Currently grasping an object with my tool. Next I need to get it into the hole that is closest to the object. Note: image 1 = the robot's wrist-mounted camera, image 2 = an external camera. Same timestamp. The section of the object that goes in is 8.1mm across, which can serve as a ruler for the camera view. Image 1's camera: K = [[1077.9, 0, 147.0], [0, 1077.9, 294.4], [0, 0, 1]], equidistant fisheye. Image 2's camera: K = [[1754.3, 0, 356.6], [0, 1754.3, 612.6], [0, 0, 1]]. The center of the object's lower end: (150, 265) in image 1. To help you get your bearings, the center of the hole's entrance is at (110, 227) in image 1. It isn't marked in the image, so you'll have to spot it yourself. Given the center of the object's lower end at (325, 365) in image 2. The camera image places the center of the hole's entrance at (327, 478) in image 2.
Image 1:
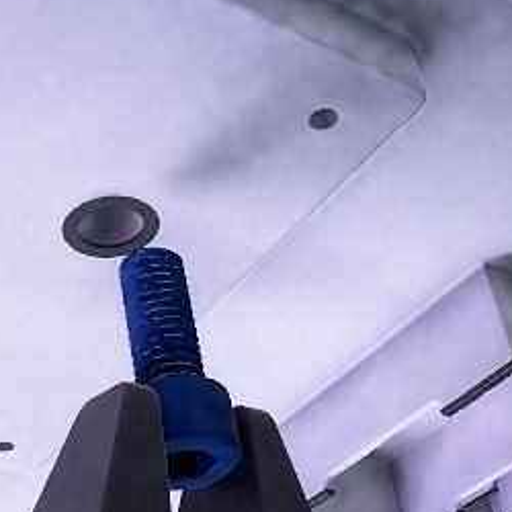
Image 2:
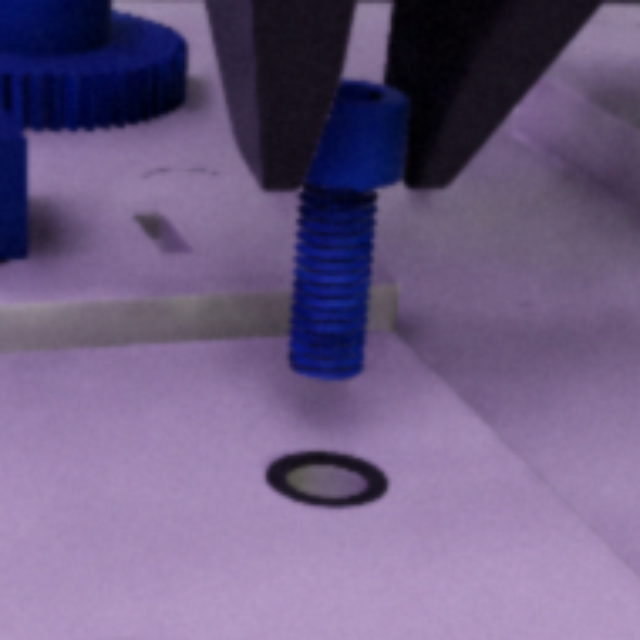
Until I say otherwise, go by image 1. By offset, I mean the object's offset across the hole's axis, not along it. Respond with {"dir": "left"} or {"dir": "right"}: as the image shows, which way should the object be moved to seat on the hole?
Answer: {"dir": "left"}

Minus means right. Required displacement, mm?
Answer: 4.5 mm

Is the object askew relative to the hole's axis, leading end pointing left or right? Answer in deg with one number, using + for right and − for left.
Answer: -2

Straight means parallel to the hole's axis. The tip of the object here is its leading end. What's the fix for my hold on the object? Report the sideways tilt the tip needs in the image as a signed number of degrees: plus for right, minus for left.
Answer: 2°

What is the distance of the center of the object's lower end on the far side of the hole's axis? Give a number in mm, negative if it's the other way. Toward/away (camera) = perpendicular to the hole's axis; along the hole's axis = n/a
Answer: -4.3

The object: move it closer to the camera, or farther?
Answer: Farther

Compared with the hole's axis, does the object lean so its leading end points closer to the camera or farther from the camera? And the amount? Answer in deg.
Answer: farther, 2°
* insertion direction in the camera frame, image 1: [-0.11, -0.81, 0.58]
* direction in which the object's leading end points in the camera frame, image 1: [-0.13, -0.79, 0.60]
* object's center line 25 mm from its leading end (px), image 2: (343, 126)
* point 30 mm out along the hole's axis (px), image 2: (351, 200)
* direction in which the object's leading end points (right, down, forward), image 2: [-0.08, 0.88, 0.47]
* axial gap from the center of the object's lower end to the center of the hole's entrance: 10.1 mm
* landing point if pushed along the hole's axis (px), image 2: (317, 452)
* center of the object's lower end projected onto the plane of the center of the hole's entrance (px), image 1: (142, 203)
